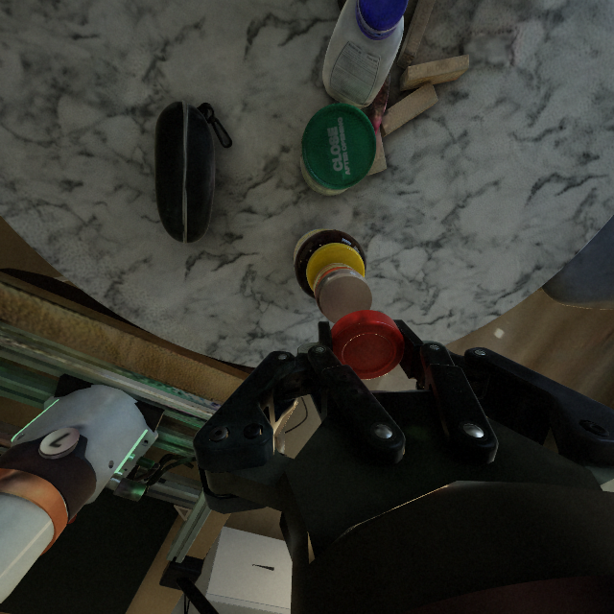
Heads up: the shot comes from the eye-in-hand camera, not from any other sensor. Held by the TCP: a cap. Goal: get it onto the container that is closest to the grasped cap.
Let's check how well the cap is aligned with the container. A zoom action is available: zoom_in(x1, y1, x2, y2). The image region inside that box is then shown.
zoom_in(270, 220, 450, 400)
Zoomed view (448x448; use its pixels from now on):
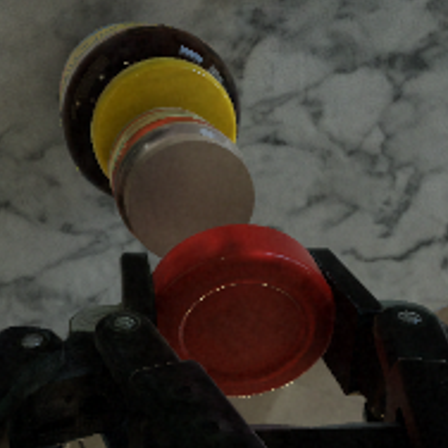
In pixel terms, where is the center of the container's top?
x=191, y=203
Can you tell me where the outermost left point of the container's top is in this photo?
x=126, y=204
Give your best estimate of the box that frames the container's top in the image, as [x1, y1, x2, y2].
[128, 140, 254, 262]
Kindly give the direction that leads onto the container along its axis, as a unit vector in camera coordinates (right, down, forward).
[-0.05, -0.30, 0.95]
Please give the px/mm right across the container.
3.2
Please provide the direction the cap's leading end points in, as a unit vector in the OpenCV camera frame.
[0.02, -0.51, 0.86]
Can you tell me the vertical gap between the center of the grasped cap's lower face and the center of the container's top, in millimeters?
40.0 mm
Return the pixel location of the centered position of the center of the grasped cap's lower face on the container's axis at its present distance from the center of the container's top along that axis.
x=224, y=249
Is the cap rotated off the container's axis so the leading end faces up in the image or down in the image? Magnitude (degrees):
Up, 13 deg
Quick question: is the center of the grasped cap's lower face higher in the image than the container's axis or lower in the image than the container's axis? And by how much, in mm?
Lower, 12.9 mm
